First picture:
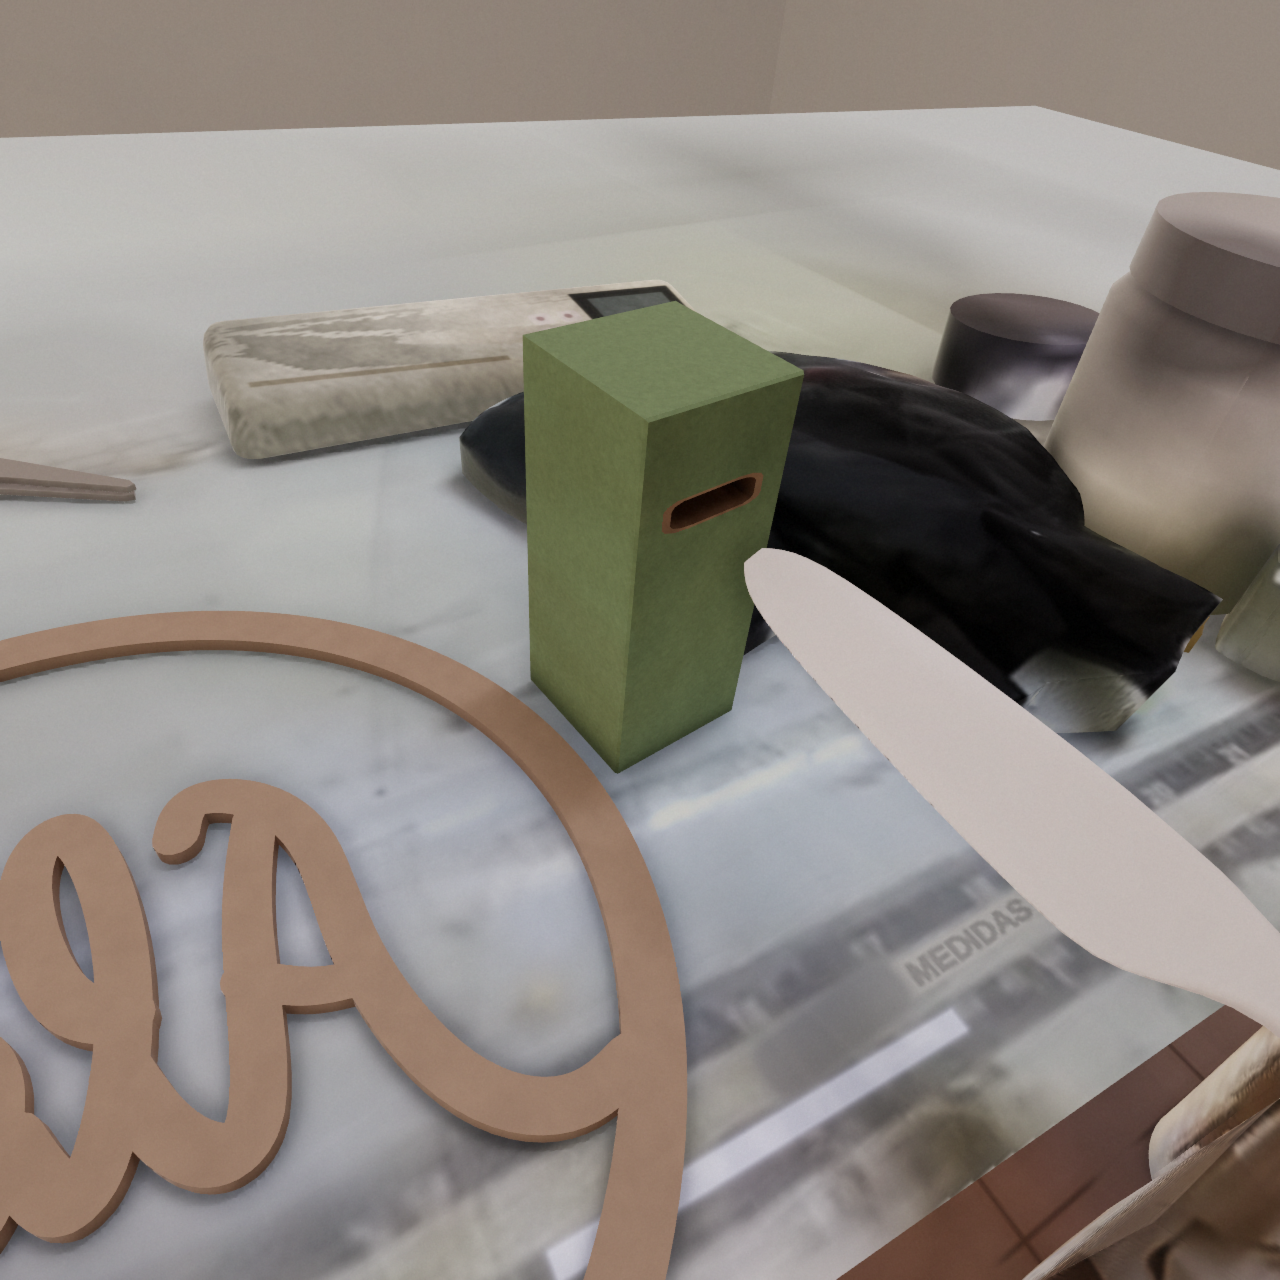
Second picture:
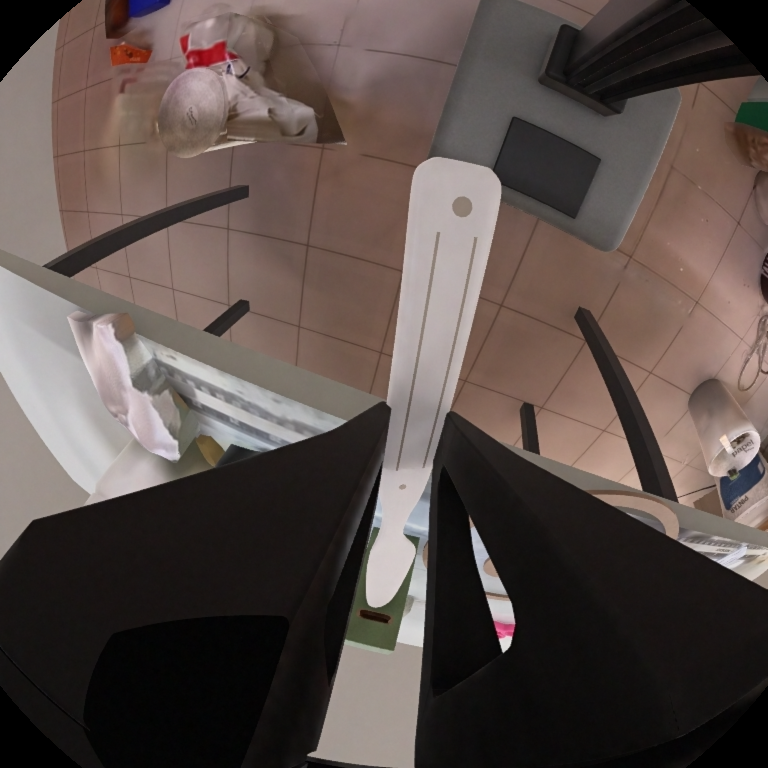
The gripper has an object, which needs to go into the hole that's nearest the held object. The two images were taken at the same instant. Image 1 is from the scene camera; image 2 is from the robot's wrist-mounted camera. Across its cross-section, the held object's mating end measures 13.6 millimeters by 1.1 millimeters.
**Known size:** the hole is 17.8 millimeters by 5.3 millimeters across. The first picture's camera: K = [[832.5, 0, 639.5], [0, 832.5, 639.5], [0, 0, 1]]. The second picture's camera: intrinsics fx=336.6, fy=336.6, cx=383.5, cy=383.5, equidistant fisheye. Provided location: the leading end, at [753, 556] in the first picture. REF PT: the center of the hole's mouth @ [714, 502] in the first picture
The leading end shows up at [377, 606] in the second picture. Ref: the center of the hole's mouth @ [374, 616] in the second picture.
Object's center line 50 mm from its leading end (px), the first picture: [1017, 789]
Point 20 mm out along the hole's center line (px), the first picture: [804, 568]
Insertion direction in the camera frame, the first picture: [-0.61, -0.57, 0.55]
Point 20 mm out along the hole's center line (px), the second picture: [377, 610]
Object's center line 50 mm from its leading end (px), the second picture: [387, 571]
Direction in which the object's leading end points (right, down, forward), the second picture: [-0.10, 0.83, 0.55]
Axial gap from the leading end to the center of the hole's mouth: 10.1 mm
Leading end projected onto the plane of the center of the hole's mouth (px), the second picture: [376, 609]
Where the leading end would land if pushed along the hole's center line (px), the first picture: [711, 524]
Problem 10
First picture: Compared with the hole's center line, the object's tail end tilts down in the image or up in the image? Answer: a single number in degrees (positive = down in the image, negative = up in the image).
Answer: 4
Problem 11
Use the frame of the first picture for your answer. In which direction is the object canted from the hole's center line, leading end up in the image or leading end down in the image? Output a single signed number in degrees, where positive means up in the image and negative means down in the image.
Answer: 4
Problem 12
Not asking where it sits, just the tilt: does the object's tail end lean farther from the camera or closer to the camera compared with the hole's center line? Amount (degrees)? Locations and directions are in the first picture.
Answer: Farther, 5°
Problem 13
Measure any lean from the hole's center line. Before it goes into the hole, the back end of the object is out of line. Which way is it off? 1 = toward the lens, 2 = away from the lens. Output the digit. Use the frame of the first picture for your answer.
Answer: 2
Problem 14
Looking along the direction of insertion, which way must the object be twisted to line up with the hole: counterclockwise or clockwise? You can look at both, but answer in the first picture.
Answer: clockwise
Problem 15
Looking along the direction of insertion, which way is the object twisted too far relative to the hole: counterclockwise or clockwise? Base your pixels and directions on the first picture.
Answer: counterclockwise
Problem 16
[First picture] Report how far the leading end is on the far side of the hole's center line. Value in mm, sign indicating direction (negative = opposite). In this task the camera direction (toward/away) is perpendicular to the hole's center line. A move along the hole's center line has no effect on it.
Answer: 2.9
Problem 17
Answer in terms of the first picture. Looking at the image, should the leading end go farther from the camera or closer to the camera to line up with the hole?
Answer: Closer
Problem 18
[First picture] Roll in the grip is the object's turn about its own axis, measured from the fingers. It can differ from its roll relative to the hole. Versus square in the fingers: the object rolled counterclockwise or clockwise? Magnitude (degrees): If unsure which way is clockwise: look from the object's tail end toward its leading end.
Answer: Counterclockwise, 19°
